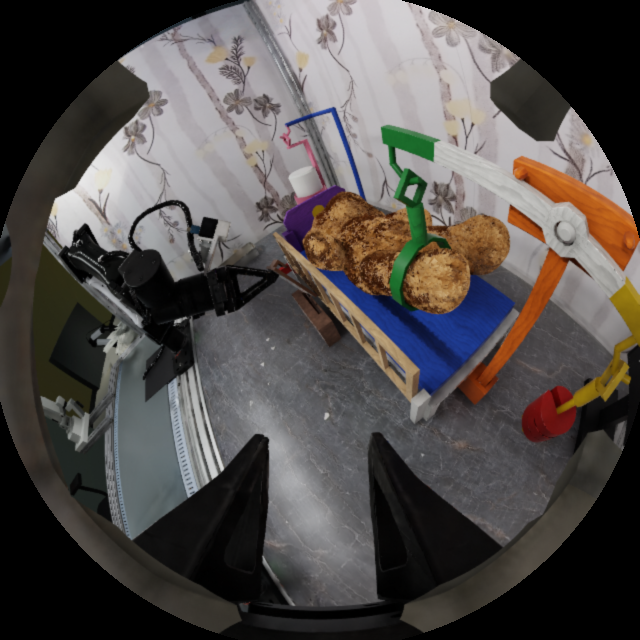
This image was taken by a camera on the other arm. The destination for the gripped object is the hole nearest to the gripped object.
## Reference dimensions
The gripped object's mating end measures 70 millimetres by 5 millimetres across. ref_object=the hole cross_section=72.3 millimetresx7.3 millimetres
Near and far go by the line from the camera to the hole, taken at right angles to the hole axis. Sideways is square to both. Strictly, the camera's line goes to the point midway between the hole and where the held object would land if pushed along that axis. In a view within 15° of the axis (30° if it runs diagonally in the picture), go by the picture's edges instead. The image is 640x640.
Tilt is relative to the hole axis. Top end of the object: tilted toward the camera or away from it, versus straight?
Away
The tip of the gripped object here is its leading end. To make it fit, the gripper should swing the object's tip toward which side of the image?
Left
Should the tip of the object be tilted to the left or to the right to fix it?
The tip should be tilted to the left.
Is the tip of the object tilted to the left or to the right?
The tip is tilted to the right.
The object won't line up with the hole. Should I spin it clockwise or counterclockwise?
Spin it 11° clockwise.
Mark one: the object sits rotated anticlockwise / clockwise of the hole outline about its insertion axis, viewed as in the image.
anticlockwise
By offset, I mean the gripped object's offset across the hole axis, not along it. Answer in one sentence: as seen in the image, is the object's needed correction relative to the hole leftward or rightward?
Its needed correction is leftward.
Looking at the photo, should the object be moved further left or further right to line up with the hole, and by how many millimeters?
Further left, 5.3 mm
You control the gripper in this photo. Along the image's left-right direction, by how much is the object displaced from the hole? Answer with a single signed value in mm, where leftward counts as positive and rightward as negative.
-5.3 mm
